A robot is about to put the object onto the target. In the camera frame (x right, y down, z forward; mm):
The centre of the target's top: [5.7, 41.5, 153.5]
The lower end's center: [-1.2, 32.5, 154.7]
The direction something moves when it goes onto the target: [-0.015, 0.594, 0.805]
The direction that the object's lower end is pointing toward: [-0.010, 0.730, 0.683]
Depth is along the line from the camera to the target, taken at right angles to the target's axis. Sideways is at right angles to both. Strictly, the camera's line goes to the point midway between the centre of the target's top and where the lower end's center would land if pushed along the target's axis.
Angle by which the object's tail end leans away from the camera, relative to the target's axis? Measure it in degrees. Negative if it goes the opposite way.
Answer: 10
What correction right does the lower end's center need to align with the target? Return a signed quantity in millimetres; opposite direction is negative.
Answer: 8
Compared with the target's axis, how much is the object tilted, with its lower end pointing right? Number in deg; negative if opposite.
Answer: 1
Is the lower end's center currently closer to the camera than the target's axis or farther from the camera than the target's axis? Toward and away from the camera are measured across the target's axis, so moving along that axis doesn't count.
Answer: farther
